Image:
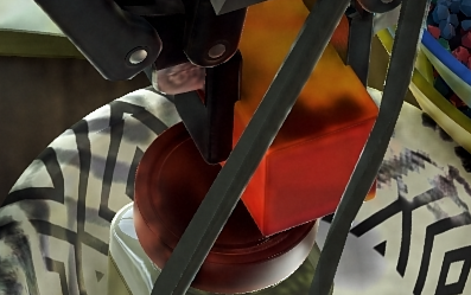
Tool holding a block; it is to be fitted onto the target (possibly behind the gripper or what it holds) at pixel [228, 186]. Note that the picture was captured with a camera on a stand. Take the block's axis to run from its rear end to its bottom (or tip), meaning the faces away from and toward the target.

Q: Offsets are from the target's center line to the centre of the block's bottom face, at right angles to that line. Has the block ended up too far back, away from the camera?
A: Yes
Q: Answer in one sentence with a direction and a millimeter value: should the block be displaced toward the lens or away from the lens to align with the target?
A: It should be displaced 11.8 mm toward the lens.
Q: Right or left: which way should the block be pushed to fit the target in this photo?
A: It should be pushed to the left.
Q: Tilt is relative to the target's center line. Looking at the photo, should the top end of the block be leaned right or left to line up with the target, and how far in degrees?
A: Right, 3°
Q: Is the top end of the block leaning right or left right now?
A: Left
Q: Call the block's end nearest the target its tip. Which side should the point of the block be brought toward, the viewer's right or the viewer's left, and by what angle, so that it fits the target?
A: The viewer's left, 3°
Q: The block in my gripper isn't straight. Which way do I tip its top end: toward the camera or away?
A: Toward the camera.
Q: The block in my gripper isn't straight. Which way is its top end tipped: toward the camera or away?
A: Away from the camera.
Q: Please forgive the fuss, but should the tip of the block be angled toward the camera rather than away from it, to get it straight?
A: No
